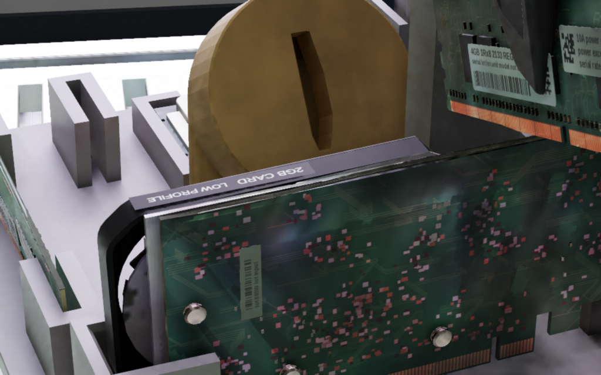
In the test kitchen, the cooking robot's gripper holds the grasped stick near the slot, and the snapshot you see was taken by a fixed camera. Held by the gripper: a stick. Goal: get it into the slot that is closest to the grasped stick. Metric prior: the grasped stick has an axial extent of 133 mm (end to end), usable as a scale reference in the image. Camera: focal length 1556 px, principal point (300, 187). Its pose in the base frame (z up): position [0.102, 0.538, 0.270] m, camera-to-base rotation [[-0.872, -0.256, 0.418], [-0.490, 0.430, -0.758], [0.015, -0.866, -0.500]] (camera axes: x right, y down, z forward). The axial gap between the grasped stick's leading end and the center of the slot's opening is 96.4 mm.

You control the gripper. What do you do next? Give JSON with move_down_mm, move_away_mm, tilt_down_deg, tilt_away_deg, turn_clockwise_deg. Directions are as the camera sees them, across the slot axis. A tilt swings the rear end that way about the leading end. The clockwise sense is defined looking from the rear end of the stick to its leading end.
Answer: {"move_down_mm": -0.3, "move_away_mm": 3.2, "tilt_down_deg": -9, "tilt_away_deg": 9, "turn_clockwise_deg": 0}
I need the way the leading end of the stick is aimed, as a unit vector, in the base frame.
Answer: [0.64, -0.68, -0.37]
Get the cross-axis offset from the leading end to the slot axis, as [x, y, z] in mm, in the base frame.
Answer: [-1.6, -2.7, 0.7]
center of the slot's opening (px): (315, 90)
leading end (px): (441, 46)
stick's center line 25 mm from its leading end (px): (476, 51)
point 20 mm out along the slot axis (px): (339, 81)
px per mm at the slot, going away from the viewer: 3.1
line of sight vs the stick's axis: 19°
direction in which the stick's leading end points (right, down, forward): [-0.23, -0.13, 0.96]
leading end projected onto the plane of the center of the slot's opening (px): (306, 94)
